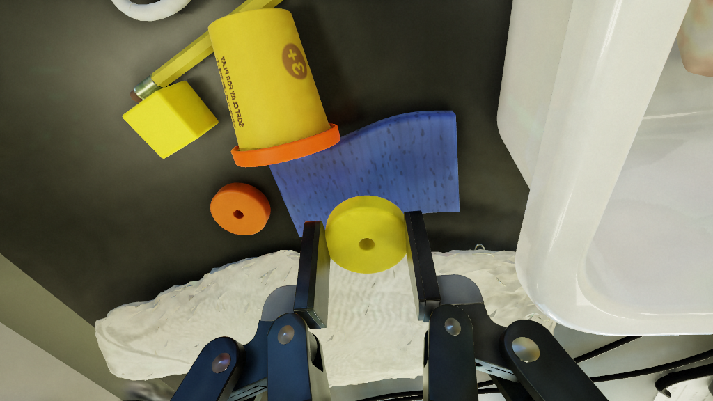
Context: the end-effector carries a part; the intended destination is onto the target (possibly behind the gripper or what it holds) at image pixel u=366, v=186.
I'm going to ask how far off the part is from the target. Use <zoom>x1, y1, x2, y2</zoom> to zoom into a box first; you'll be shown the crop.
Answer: <zoom>170, 0, 560, 390</zoom>
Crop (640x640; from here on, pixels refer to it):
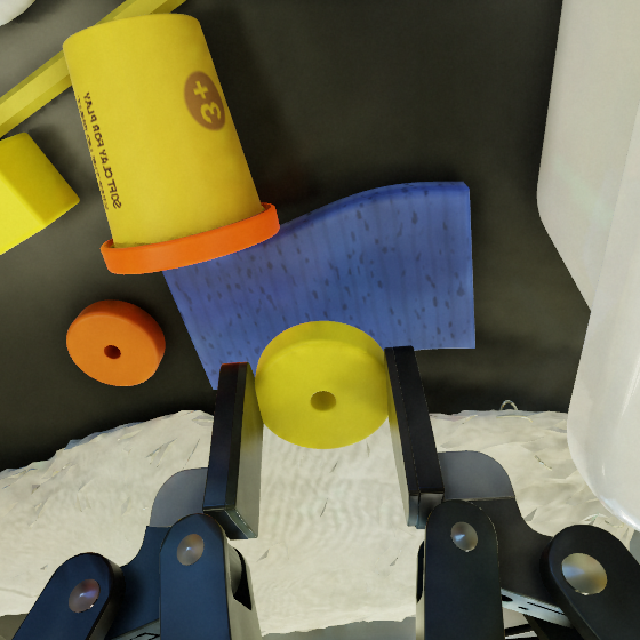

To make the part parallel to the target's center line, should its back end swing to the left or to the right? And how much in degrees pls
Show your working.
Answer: Leading end at (323, 375)
10 mm back along its center line: (323, 399)
If it were straight, that would be at (322, 399)
The difference has a component of 0.4 px to the right
At about 3.9 px/mm, that's 0.4 / 3.9 = 0.1 mm
Its back end leans asin(0.1 / 10) = 1° that way, so its leading end points to the left
Final answer: Left, 1°

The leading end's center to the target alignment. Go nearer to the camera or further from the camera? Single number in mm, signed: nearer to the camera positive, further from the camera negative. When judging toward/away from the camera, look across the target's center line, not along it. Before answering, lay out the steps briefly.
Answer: Leading end at (323, 375), target at (322, 305)
Gap along the axis ≈ 45.6 mm
Pushed straight on, it lands at (323, 294)
Its miss has a component of 11.3 px nearer to the camera
Scale that way ≈ 2.44 px/mm
Offset = 11.3 / 2.44 = 4.6 mm
Final answer: -4.6

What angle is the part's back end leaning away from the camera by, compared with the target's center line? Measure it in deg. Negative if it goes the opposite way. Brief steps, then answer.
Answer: If it were straight, the part would be seen about 39° from end-on
It's seen about 38° from end-on
Its back end leans 39 - 38 = 1° nearer to the camera, so its leading end points further from the camera
Final answer: -1
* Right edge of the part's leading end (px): (389, 375)
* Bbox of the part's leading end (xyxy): [256, 318, 389, 423]
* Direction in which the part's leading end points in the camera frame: [0.02, -0.54, 0.84]
